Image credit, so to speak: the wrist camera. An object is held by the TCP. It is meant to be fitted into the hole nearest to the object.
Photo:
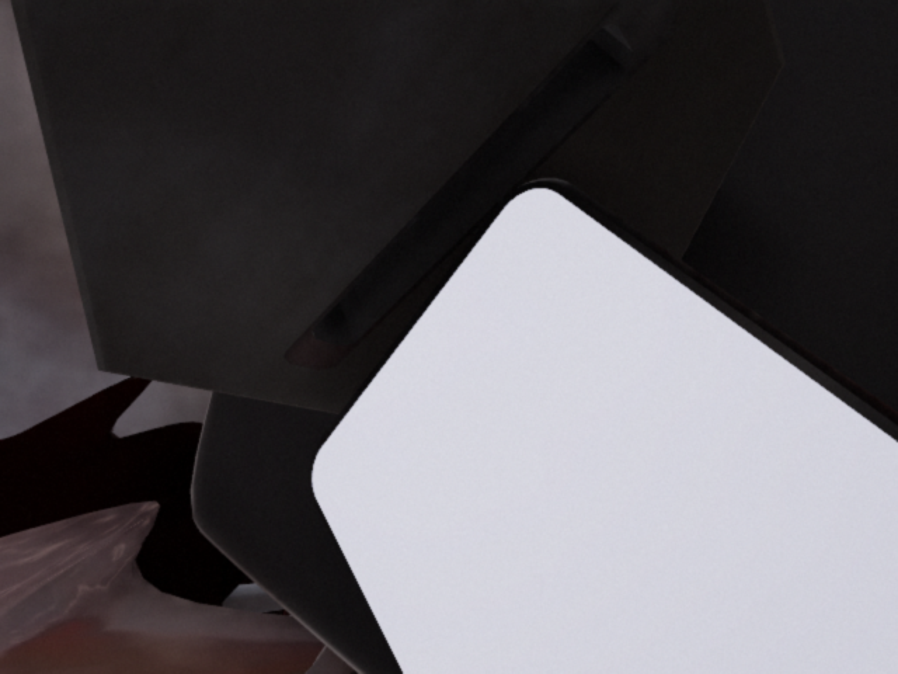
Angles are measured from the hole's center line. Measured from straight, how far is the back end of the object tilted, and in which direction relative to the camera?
2°, toward the camera

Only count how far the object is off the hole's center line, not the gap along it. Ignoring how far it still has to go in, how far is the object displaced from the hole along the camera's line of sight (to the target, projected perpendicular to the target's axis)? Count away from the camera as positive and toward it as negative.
+9.8 mm

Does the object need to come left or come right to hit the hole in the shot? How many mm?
Right, 17.6 mm

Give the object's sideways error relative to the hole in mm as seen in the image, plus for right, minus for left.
-17.6 mm

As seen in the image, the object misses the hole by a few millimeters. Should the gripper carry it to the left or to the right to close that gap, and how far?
To the right, 17.6 mm

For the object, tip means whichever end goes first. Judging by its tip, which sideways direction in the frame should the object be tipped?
Right

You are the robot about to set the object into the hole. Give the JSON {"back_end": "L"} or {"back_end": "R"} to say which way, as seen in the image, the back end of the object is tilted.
{"back_end": "R"}
